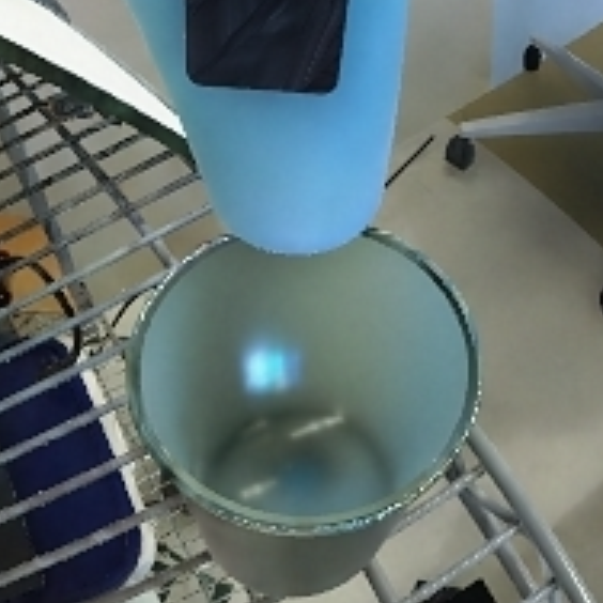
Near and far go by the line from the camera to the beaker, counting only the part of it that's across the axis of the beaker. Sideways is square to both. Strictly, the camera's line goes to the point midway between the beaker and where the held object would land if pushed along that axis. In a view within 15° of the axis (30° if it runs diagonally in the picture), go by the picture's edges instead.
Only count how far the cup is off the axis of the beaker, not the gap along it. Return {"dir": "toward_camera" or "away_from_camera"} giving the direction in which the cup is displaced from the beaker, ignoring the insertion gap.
{"dir": "away_from_camera"}
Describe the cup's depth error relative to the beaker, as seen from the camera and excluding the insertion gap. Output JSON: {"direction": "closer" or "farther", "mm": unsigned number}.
{"direction": "farther", "mm": 36}
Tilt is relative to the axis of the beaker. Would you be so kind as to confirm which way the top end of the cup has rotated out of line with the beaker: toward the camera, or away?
Toward
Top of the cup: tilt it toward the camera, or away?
Away
